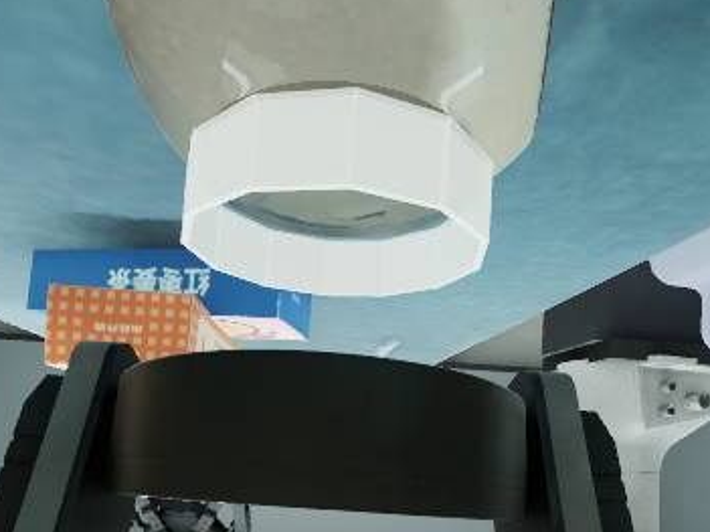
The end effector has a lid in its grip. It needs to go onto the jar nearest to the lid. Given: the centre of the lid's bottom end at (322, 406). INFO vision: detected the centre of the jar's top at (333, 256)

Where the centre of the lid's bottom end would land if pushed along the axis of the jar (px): (333, 235)

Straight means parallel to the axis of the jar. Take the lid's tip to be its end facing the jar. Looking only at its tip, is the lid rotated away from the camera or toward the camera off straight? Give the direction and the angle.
Away from the camera, 8°
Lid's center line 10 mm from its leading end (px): (318, 464)
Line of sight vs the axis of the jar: 71 degrees

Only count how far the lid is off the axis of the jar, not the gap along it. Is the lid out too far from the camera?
No

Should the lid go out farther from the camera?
Yes
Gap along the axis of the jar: 29.9 mm
